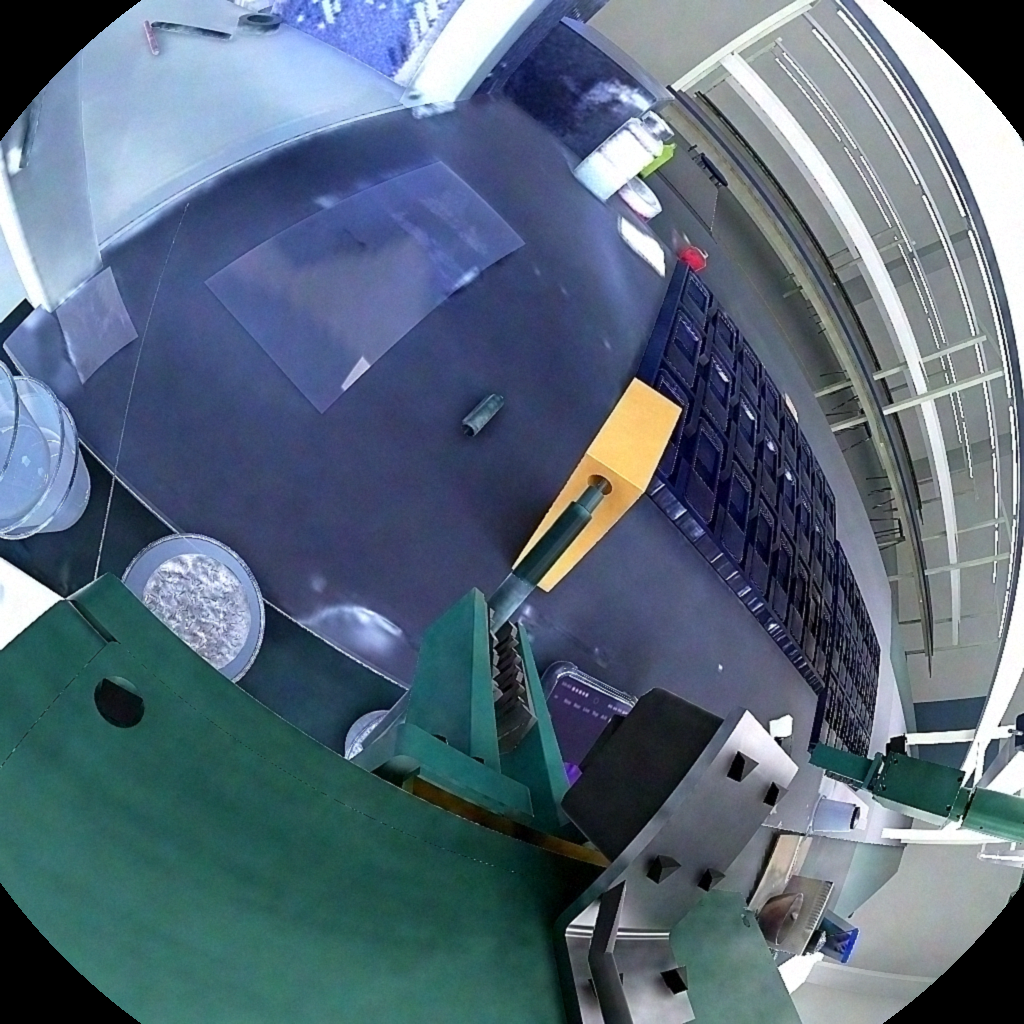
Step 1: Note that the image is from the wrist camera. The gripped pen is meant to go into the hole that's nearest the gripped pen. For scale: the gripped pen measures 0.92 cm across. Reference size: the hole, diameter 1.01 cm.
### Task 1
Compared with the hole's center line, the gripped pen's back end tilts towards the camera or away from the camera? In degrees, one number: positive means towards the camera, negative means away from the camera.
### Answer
-21

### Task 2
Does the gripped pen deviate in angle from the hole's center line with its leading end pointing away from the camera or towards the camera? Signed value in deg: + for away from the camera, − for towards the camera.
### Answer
-21

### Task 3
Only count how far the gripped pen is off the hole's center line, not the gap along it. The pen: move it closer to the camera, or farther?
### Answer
Farther

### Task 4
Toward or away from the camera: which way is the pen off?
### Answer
Toward the camera

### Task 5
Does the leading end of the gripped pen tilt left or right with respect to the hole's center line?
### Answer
right

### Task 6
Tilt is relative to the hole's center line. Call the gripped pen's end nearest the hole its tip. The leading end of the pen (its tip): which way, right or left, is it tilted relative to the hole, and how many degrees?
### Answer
Right, 8°
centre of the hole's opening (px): (599, 484)
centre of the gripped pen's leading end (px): (605, 480)
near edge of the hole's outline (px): (604, 476)
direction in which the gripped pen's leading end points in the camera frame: [0.65, -0.74, 0.16]
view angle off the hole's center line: 49°
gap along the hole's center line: 5.1 mm
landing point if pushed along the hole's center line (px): (611, 471)
